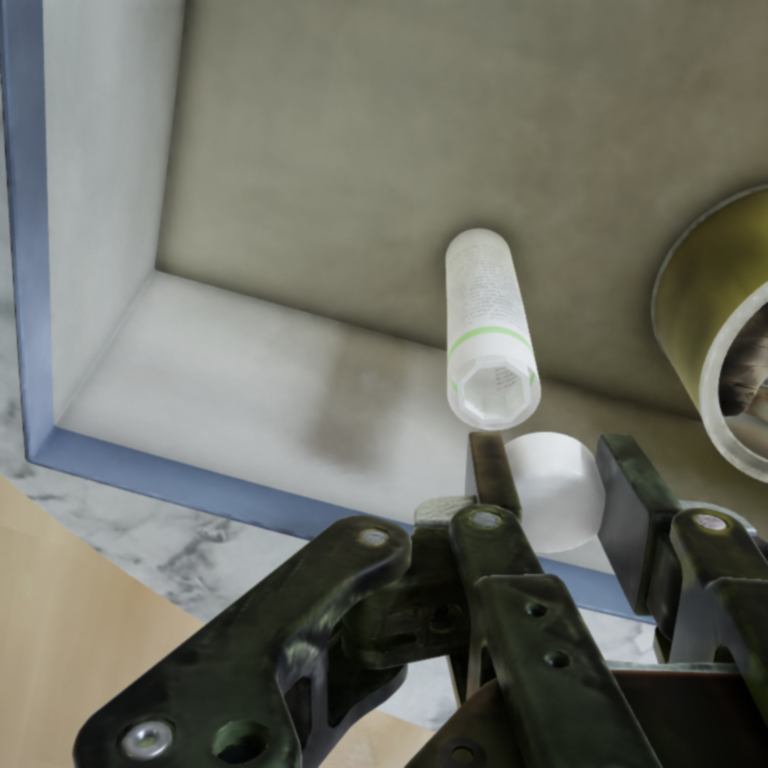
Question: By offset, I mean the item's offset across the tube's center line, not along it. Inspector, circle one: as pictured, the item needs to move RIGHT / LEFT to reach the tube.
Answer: Left

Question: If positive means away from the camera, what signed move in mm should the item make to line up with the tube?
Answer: -7.2 mm

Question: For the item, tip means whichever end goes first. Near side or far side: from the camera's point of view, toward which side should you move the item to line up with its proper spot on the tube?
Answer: Near side
